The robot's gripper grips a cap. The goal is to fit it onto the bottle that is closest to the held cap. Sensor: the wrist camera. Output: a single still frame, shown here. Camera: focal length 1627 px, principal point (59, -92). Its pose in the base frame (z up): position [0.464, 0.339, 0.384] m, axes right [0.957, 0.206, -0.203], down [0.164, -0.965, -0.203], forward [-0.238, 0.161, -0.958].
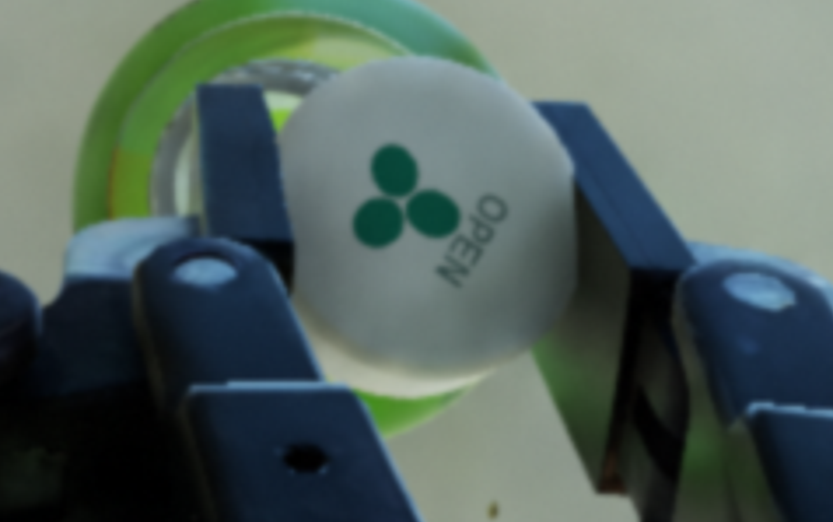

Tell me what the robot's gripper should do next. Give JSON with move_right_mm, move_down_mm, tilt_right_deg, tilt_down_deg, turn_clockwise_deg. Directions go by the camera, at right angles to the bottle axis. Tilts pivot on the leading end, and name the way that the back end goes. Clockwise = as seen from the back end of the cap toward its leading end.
{"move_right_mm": -12.7, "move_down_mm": -6.0, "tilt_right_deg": -10, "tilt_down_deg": 10, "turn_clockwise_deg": 0}

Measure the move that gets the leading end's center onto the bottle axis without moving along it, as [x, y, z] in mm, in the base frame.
[-13.7, 3.2, 0.0]

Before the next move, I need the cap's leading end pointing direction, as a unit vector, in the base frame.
[-0.14, -0.20, -0.97]

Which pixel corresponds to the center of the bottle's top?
(269, 187)

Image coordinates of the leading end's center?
(392, 244)

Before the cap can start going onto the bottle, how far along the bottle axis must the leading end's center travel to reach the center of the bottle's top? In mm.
Unclear from nearly end-on: roughly 0 to 14 mm. A look from the side would help.

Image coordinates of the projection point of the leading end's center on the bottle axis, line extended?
(263, 185)

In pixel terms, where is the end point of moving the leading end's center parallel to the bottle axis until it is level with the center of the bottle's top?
(392, 244)
